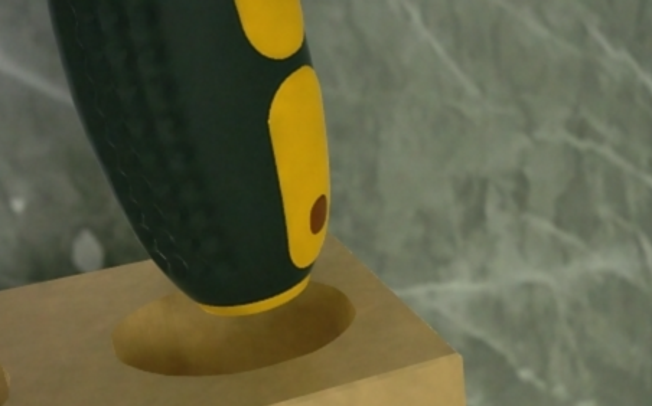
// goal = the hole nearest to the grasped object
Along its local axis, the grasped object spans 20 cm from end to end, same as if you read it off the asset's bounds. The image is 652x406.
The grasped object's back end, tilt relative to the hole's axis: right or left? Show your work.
Leading end at (254, 290)
30 mm back along its center line: (203, 107)
If it were straight, that would be at (221, 99)
The difference has a component of 18.9 px left
At about 7.36 px/mm, that's 18.9 / 7.36 = 2.6 mm
Its back end leans asin(2.6 / 30) = 5° that way, so its leading end points right
Answer: left

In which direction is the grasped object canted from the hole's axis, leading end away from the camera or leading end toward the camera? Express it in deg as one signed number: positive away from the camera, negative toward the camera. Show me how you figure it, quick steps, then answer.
Leading end at (254, 290)
30 mm back along its center line: (203, 107)
If it were straight, that would be at (221, 99)
The difference has a component of 4.6 px toward the camera
At about 1.71 px/mm, that's 4.6 / 1.71 = 2.7 mm
Its back end leans asin(2.7 / 30) = 5° that way, so its leading end points away from the camera
Answer: +5

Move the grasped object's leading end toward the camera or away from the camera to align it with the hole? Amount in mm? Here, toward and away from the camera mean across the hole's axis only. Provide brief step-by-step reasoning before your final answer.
Leading end at (254, 290), hole at (235, 322)
Gap along the axis ≈ 3.9 mm
Pushed straight in, it lands at (258, 312)
Its miss has a component of 5.8 px away from the camera
Scale that way ≈ 2.68 px/mm
Offset = 5.8 / 2.68 = 2.2 mm
Answer: toward, 2.2 mm

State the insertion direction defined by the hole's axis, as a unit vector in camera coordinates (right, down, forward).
[0.03, 0.88, 0.47]

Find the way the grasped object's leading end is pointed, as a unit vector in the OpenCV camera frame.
[0.08, 0.82, 0.56]
